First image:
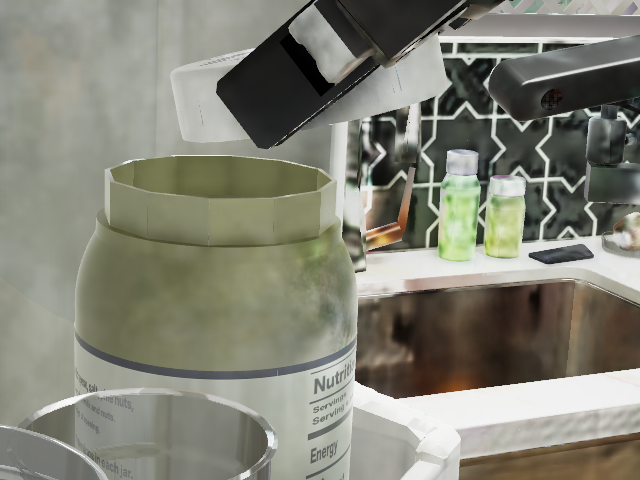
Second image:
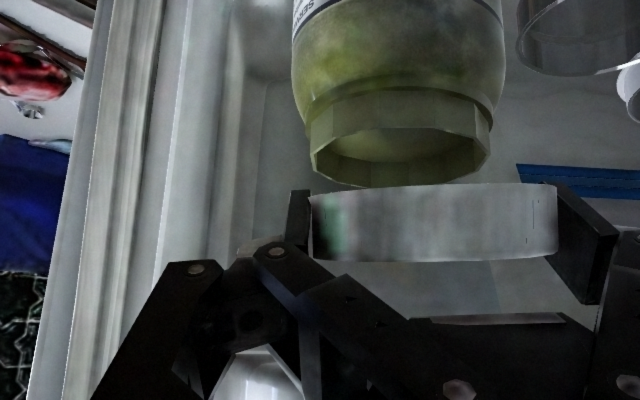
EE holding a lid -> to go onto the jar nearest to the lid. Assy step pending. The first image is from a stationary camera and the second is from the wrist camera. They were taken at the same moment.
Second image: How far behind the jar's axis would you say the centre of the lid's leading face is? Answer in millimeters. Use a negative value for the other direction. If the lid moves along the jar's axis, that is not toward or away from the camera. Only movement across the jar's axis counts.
-28.8
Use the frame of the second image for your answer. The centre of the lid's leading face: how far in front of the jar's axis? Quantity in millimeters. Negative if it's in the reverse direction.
28.8
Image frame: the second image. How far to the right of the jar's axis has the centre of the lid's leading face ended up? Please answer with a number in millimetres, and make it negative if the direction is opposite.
9.3
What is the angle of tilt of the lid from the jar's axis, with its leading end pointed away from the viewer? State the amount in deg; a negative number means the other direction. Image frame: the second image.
-13
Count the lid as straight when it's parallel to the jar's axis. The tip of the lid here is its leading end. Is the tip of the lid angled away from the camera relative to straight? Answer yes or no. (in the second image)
no
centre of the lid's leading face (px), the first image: (314, 111)
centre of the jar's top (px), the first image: (220, 174)
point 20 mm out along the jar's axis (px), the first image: (221, 106)
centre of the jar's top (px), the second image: (397, 163)
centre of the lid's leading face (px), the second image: (425, 194)
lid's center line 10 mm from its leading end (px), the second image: (426, 225)
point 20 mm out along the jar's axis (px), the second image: (398, 213)
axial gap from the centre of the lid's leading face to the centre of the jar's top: 21.2 mm
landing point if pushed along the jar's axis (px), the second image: (422, 132)
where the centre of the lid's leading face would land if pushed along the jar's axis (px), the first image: (312, 186)
